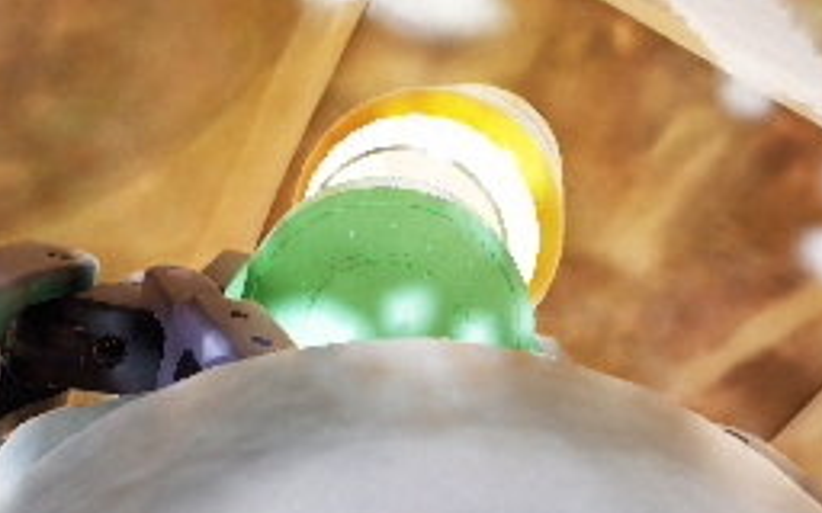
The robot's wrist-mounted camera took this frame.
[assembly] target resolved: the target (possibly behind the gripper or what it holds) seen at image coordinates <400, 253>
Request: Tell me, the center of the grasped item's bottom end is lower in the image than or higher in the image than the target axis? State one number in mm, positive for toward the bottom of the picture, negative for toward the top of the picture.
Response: 10.5
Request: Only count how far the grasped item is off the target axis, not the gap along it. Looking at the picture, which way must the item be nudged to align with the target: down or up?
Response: Up
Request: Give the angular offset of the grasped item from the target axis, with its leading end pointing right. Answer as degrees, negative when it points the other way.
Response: -13.4
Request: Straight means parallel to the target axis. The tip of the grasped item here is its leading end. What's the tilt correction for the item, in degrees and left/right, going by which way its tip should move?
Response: 13.4° right
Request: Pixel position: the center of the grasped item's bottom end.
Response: (383, 312)
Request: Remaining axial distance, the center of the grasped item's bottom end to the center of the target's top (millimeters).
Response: Hard to tell from this far: probably 6 to 27 mm. A closer look would settle it.
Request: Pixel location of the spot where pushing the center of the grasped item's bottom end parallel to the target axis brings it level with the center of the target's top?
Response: (401, 289)
